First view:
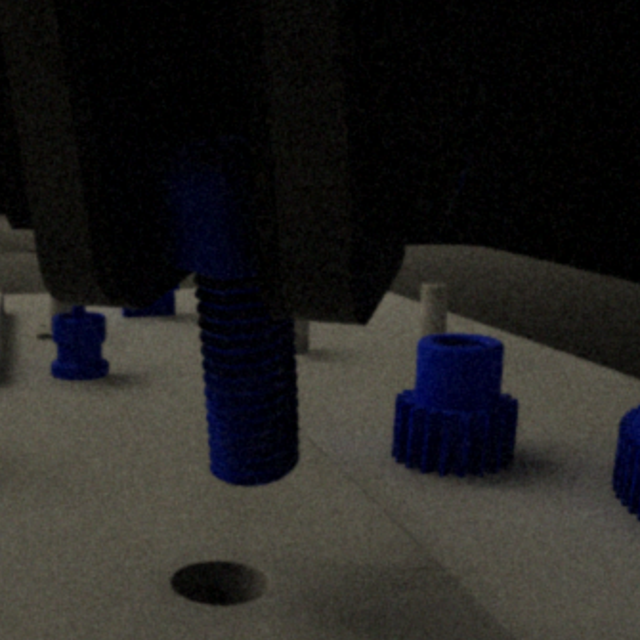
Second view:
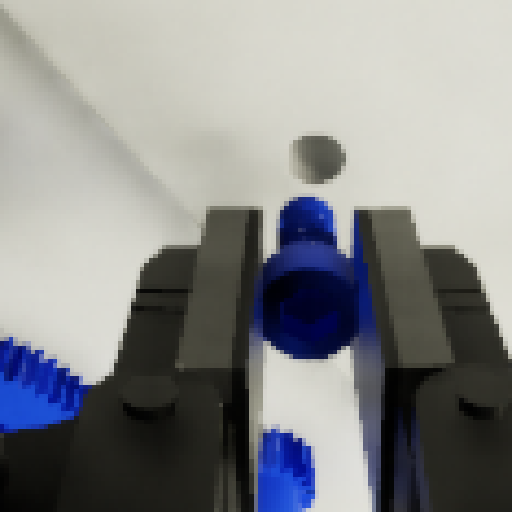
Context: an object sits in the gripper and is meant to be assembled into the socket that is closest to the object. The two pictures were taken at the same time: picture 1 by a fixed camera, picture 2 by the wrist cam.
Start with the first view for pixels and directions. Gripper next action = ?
Tilt the object's back end 5° right and 14° to the far side, pivoting on its leading end. Move the object 3 mm left and 2 mm to the near side. Then guide it straight in.
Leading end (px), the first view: [254, 462]
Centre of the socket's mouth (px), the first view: [220, 581]
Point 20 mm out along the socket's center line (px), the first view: [229, 369]
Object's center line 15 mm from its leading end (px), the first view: [245, 309]
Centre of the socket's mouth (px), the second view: [314, 160]
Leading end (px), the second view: [306, 221]
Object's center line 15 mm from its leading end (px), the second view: [307, 266]
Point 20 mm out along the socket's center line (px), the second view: [319, 244]
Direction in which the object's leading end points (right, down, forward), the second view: [-0.08, -0.26, 0.96]
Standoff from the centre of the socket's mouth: 11 mm
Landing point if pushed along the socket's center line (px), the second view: [304, 177]
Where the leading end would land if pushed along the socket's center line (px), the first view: [248, 570]
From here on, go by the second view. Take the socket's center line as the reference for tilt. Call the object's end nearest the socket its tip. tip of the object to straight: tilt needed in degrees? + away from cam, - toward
-15°
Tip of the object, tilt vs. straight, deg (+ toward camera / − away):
-15°
